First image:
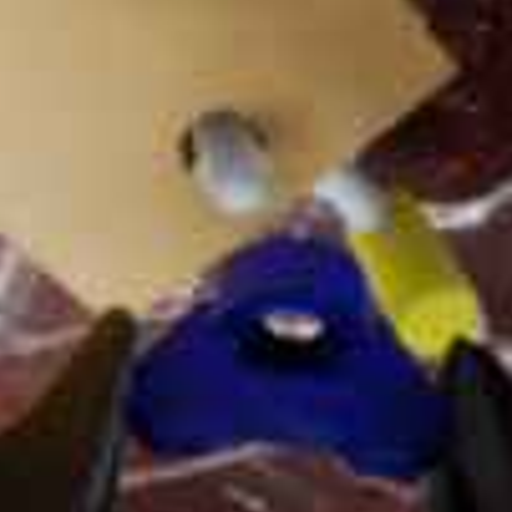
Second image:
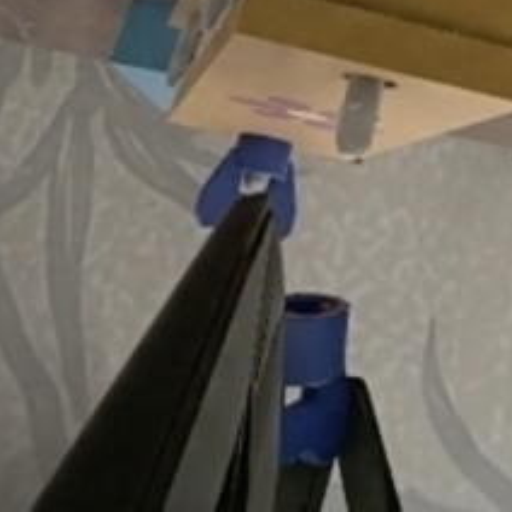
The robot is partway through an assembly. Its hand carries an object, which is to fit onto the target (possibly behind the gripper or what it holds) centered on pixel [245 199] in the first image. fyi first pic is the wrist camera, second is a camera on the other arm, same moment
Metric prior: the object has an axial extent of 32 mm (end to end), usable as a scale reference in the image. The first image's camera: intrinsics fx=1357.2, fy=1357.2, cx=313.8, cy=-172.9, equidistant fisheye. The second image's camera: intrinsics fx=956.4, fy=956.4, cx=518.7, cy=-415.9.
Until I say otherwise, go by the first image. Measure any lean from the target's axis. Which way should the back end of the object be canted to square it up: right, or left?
It should be canted right.
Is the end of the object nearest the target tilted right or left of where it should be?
right
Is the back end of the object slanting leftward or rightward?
It slants leftward.
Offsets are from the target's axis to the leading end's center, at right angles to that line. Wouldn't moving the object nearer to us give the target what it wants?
No
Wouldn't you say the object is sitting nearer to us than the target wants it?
Yes
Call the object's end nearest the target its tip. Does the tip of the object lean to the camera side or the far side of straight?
It leans to the far side, by 6.4°.
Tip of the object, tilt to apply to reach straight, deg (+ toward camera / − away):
6.4°
